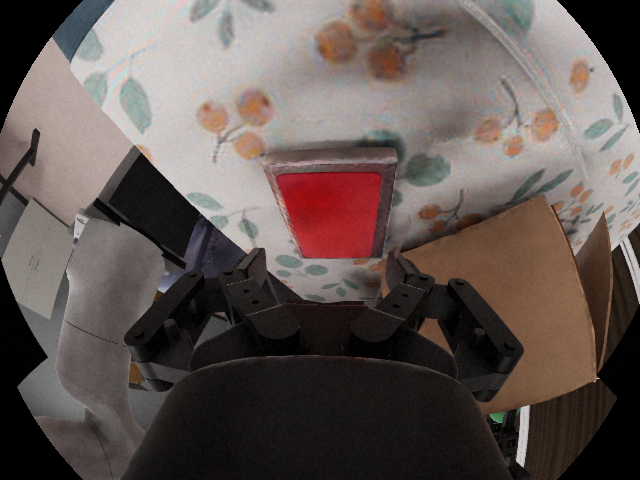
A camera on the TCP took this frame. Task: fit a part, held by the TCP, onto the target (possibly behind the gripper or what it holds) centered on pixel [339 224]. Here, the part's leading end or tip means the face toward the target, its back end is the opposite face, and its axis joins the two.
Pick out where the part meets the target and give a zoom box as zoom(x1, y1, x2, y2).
zoom(180, 80, 470, 370)
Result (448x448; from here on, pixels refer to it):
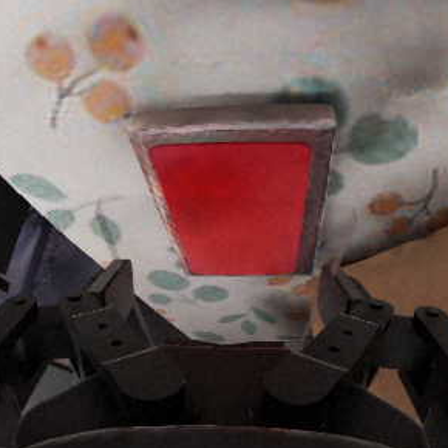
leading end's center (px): (227, 298)
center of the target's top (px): (246, 223)
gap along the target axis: 41.4 mm
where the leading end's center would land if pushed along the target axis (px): (230, 222)
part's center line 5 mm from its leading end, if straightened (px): (227, 309)
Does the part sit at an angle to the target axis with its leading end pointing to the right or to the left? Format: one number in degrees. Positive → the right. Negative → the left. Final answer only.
-1
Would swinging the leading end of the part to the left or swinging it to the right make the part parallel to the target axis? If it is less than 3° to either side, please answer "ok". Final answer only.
ok
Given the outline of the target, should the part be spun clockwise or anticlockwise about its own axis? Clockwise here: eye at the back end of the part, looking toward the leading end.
anticlockwise
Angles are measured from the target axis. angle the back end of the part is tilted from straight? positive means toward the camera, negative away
+5°
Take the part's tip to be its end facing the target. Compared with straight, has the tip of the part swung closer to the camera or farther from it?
farther
